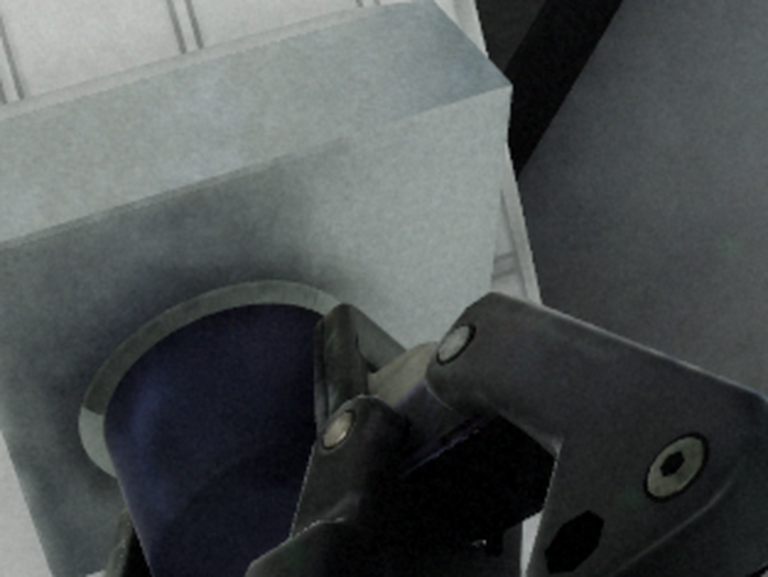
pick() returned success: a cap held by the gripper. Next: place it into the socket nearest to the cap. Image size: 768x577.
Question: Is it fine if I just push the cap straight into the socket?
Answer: Not yet. Tilt the cap's back end 3 deg away from the viewer, pivoting on its leading end. Then guide it straight in.
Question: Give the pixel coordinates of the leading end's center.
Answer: (229, 399)
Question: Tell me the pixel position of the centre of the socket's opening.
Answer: (221, 391)
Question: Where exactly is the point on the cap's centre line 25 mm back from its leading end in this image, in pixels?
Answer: (285, 518)
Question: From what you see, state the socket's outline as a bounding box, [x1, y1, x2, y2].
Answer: [79, 280, 356, 486]
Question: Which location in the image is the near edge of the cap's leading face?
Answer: (189, 318)
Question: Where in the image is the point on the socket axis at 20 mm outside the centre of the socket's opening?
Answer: (269, 486)
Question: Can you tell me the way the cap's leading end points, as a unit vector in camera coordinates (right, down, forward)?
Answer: [-0.32, -0.58, 0.75]
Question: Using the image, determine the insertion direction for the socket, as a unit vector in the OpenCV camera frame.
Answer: [-0.36, -0.60, 0.71]
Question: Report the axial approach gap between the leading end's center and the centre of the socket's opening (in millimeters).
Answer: 1.3 mm
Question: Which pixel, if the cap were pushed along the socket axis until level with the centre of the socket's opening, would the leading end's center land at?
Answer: (226, 393)
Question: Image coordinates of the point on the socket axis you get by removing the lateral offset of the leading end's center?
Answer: (224, 397)
